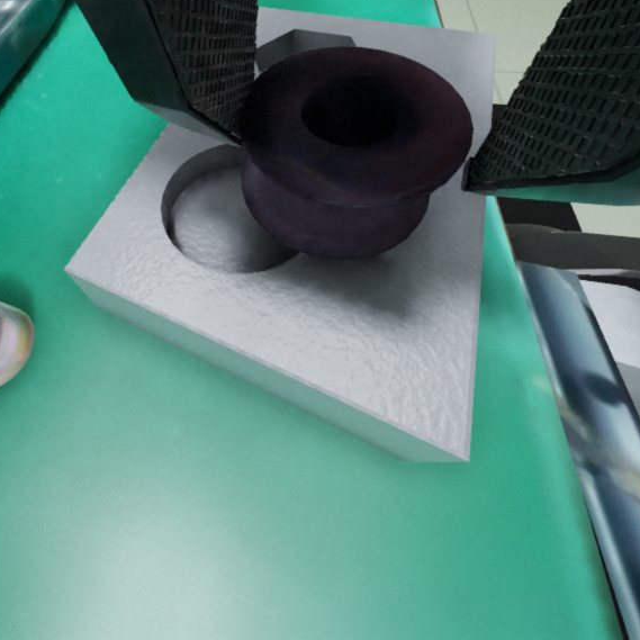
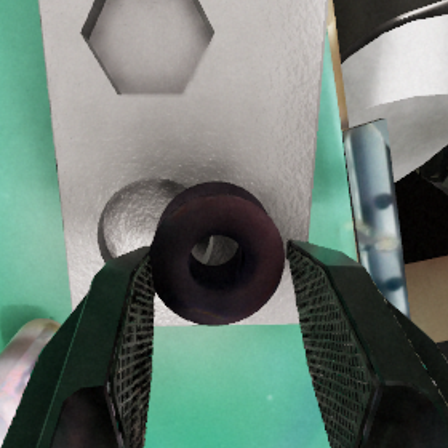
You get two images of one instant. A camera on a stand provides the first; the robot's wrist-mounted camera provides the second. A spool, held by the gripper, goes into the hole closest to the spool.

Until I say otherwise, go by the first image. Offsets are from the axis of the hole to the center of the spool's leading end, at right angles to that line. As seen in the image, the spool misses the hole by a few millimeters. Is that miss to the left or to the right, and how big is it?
To the right, 17.4 mm

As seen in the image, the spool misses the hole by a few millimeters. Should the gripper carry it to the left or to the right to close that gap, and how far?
To the left, 17.4 mm

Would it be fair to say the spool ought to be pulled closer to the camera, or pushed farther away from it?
pushed
